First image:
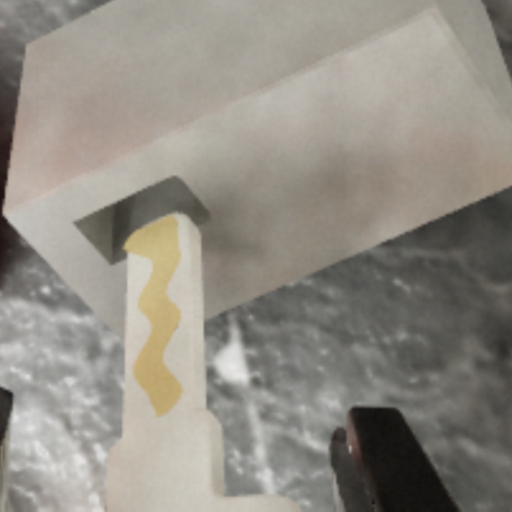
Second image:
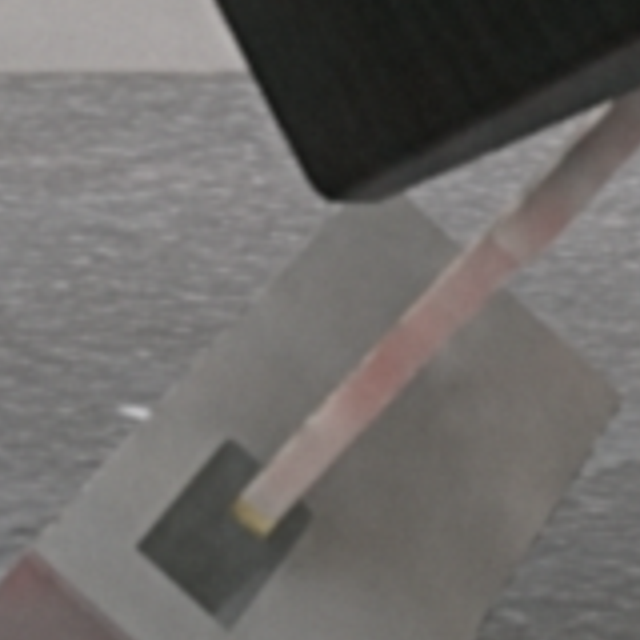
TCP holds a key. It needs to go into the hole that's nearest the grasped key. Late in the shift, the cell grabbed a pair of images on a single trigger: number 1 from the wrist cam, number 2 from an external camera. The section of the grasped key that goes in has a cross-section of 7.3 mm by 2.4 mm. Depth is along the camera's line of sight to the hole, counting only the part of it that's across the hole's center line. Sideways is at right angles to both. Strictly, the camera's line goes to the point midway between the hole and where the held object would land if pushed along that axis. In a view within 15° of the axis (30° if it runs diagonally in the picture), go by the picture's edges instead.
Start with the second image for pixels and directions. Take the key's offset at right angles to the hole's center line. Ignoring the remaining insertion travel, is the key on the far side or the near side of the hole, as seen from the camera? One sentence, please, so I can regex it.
It is on the far side.
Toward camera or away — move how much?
2 mm toward the camera.
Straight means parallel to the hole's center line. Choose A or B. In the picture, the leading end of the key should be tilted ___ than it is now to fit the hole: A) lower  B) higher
B
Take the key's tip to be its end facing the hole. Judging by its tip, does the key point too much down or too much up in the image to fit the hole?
down
